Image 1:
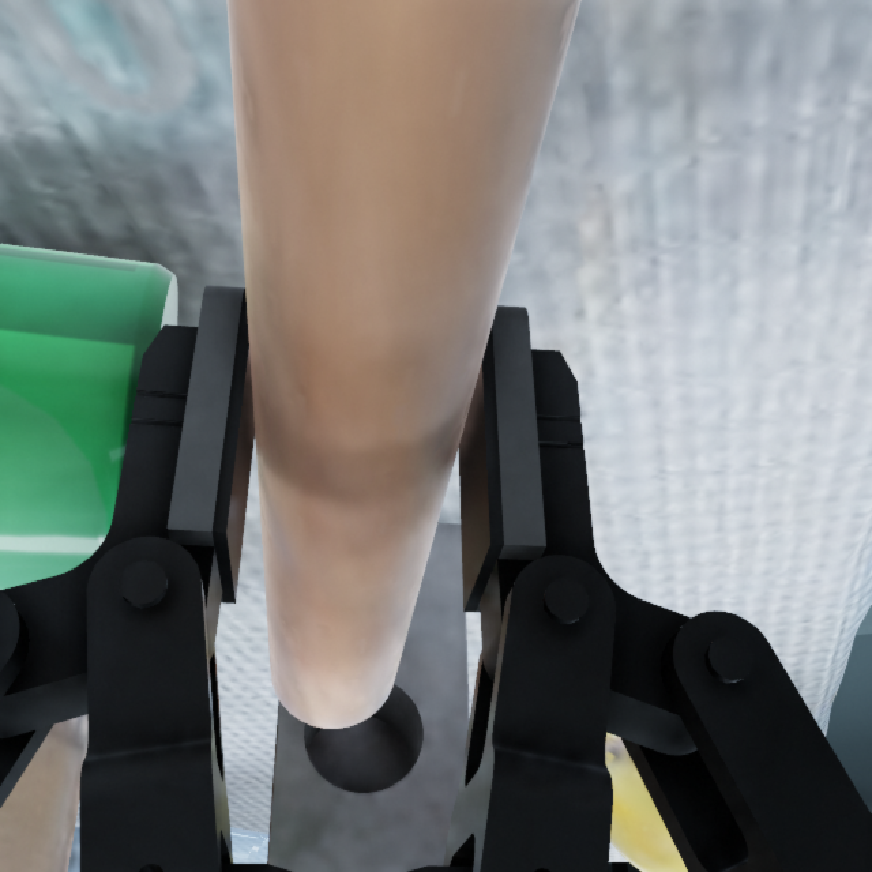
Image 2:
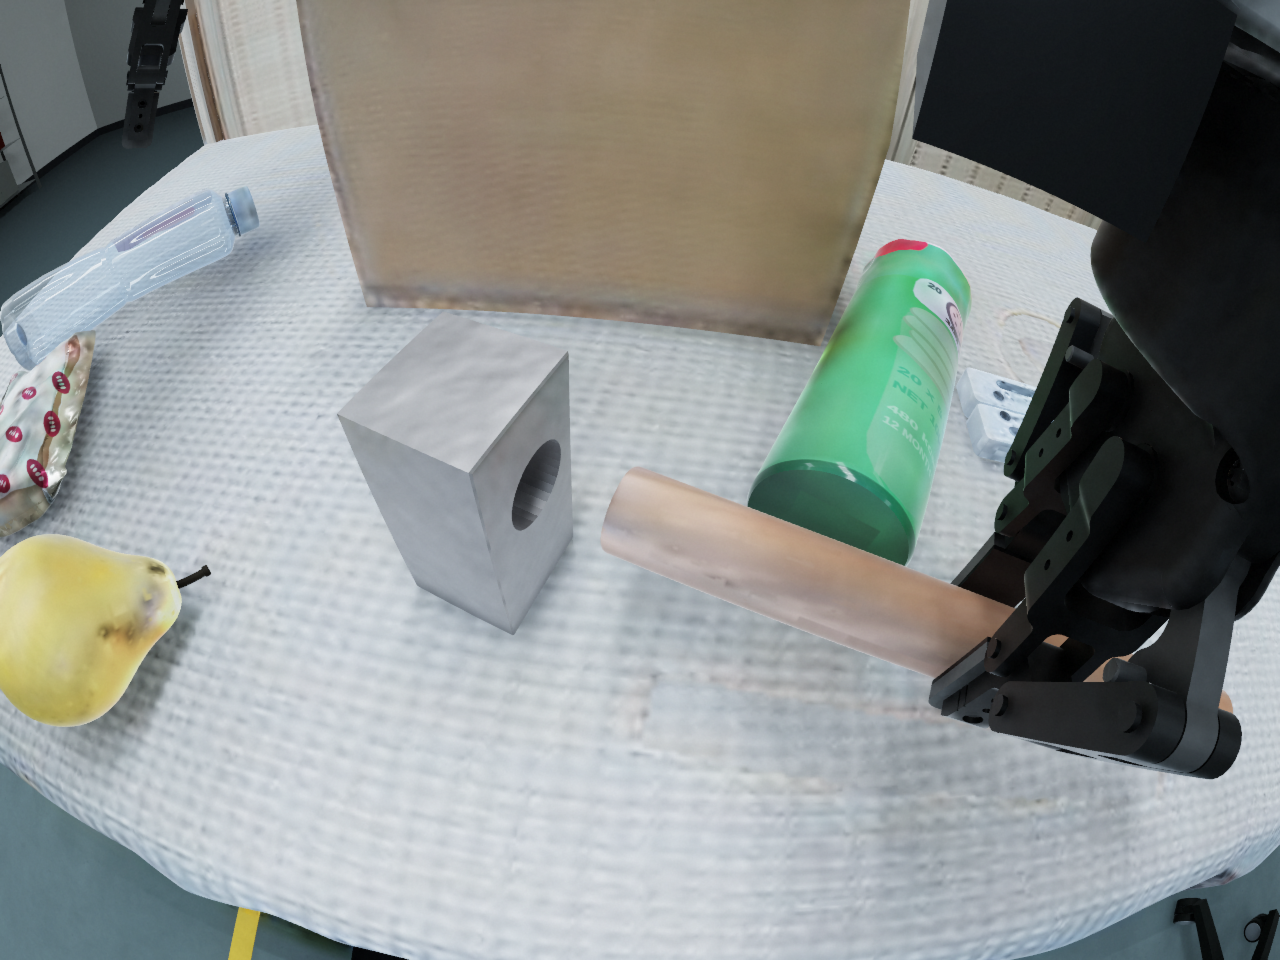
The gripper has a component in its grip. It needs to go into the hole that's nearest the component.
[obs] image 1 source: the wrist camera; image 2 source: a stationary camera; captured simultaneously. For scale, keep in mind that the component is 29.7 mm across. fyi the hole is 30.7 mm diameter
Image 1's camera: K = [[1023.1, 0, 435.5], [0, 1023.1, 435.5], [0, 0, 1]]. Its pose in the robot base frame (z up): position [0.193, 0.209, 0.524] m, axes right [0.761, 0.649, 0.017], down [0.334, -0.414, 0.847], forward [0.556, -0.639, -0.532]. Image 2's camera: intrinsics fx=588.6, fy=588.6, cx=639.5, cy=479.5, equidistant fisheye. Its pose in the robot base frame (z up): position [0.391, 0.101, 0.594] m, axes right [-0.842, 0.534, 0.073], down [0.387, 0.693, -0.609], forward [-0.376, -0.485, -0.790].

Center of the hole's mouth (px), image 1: (364, 732)
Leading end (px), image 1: (333, 670)
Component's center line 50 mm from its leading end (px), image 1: (341, 592)
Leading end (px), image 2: (618, 507)
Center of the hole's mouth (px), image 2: (537, 485)
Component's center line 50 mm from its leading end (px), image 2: (765, 564)
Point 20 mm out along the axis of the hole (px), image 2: (594, 509)
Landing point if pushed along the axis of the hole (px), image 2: (552, 480)
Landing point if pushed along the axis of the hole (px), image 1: (330, 701)
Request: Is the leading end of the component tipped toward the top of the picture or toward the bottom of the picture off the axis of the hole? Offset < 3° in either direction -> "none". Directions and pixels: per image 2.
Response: none
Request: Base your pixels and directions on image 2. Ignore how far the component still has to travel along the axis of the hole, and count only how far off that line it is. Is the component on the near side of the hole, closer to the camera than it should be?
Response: No
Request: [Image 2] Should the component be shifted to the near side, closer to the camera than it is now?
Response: Yes
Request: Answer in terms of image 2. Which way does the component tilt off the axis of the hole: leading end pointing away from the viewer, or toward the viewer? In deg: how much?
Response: Away, 1°
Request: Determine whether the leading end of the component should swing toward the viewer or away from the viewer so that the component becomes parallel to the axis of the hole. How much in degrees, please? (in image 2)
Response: Toward, 1°
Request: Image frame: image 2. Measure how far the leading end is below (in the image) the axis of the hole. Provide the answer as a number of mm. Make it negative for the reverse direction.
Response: -3.2
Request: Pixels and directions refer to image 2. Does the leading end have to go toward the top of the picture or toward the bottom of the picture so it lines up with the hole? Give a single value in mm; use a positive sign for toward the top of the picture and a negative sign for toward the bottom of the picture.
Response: -3.2
